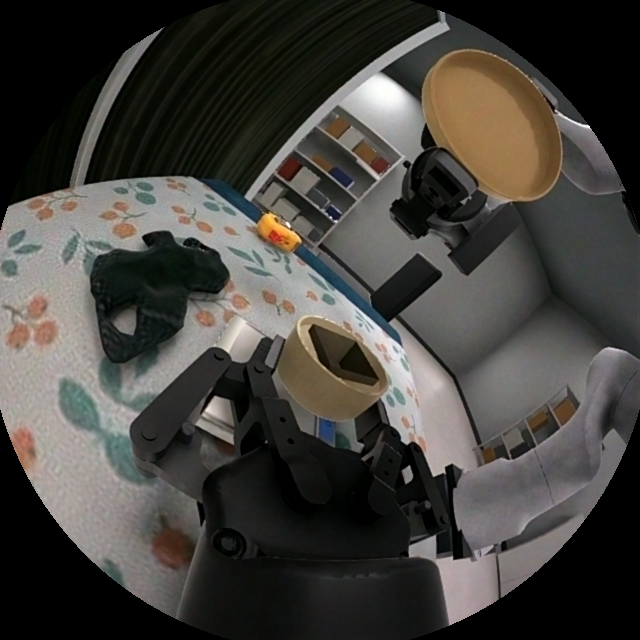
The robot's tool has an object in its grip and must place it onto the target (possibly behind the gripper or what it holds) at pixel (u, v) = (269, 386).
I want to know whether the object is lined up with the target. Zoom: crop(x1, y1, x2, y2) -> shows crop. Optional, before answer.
crop(100, 240, 430, 570)
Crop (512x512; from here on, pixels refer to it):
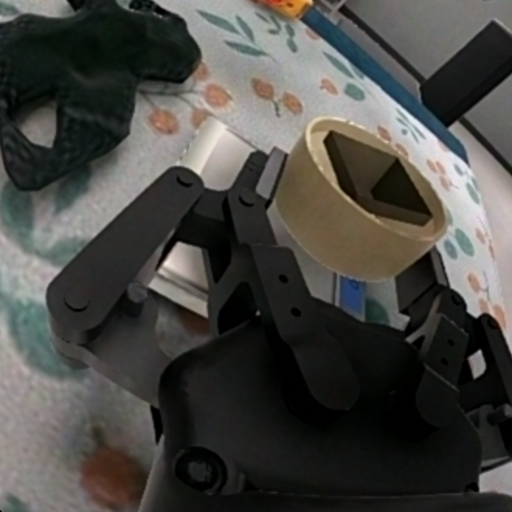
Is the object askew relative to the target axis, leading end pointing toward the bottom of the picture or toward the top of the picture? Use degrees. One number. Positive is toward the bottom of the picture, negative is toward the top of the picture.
+11
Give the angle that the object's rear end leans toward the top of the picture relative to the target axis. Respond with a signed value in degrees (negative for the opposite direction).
+11
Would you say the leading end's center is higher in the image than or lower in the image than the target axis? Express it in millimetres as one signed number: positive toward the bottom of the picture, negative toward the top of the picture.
+19
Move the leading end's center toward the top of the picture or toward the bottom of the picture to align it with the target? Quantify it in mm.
Up, 19 mm
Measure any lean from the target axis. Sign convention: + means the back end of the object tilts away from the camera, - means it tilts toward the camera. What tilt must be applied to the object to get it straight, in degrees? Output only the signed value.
-4
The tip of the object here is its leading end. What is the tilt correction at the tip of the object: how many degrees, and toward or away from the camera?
4° away from the camera
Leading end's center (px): (341, 220)
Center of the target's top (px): (263, 227)
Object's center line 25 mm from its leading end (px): (376, 178)
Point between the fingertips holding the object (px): (345, 207)
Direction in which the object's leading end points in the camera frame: [-0.54, 0.76, 0.35]
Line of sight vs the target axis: 43°
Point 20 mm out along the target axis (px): (286, 207)
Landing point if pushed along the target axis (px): (289, 256)
